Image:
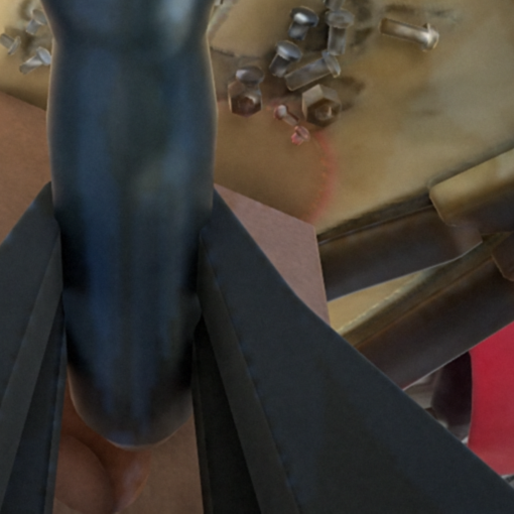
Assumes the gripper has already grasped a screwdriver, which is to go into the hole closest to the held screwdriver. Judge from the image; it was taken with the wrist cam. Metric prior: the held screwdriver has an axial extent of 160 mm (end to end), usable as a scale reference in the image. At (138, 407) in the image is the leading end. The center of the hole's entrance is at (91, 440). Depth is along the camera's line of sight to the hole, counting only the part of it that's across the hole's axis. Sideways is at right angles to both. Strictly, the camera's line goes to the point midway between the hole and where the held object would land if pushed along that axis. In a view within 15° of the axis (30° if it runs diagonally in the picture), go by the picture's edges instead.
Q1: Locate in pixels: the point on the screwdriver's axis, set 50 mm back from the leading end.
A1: (132, 129)

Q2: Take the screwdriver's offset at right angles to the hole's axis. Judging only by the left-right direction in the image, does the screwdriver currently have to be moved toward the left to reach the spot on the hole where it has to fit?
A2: Yes

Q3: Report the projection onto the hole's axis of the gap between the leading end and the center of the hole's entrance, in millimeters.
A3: 10 mm

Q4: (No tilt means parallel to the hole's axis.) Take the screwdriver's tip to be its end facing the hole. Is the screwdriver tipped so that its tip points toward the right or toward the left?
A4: Its tip points toward the right.

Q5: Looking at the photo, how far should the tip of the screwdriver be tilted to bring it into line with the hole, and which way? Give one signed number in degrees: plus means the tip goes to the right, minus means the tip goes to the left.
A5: -21.5°

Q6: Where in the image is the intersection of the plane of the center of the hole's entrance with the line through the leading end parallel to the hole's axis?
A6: (111, 447)

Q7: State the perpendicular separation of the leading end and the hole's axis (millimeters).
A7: 3 mm

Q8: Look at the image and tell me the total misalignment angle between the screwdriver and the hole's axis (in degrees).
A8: 24.3 degrees
